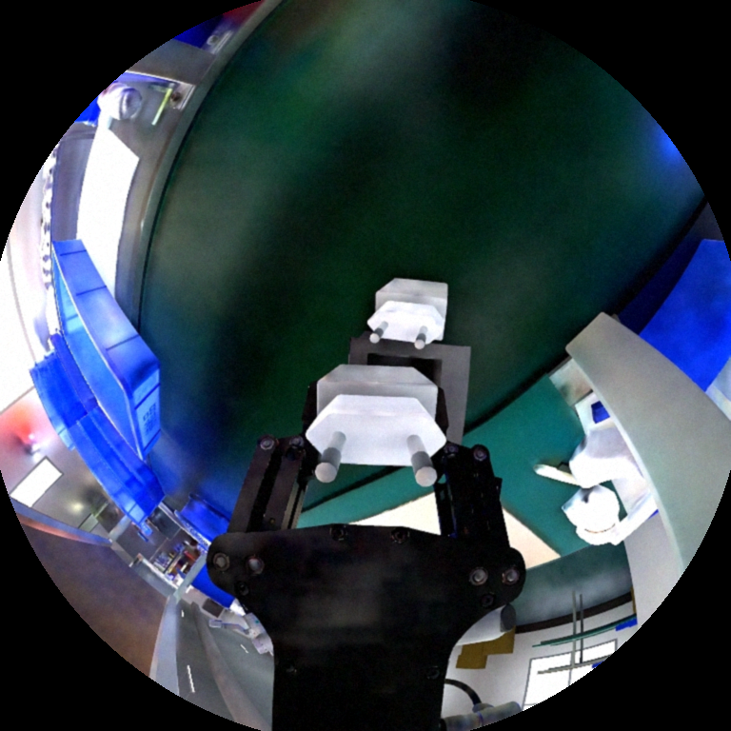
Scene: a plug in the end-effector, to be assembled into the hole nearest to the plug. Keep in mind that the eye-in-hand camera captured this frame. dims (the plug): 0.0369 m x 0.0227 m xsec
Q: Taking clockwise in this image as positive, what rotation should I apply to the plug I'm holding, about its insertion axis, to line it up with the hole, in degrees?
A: +2°

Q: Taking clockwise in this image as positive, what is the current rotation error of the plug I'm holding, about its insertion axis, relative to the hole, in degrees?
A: -2°

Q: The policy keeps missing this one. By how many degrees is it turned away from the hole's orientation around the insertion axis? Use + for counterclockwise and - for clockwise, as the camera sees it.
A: 2°

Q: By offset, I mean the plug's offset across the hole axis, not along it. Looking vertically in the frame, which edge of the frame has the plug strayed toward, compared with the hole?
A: The bottom edge

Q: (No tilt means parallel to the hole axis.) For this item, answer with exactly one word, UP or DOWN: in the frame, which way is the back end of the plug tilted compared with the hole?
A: DOWN

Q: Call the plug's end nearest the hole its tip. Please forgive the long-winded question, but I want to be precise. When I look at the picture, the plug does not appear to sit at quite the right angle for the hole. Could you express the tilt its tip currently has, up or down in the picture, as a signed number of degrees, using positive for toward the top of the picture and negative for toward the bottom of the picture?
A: +5°

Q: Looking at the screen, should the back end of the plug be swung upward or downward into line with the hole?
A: upward

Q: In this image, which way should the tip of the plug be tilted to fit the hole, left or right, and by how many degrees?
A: Left, 2 degrees

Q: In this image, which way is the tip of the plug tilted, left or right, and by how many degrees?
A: Right, 2 degrees

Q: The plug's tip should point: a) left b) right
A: a

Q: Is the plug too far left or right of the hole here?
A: left

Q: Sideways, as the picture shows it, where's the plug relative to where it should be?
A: Too far left

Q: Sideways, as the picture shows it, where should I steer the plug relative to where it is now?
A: Further right
